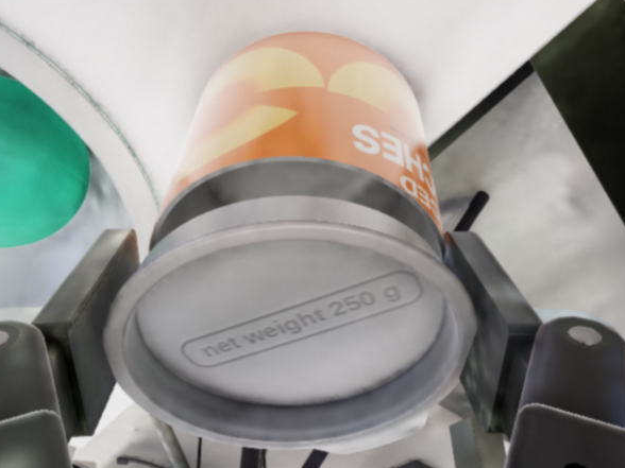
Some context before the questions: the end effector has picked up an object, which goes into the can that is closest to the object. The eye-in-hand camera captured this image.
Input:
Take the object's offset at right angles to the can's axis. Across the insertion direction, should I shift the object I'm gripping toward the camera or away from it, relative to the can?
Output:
I should shift it away from the camera.
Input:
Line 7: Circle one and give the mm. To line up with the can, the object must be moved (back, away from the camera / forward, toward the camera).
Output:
Back, away from the camera, 5.1 mm
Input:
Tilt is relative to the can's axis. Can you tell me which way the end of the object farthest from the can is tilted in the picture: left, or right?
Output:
Right
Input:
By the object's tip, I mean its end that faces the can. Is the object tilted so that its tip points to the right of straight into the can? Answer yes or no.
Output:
no
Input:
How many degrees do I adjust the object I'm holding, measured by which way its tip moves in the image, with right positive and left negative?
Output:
5°
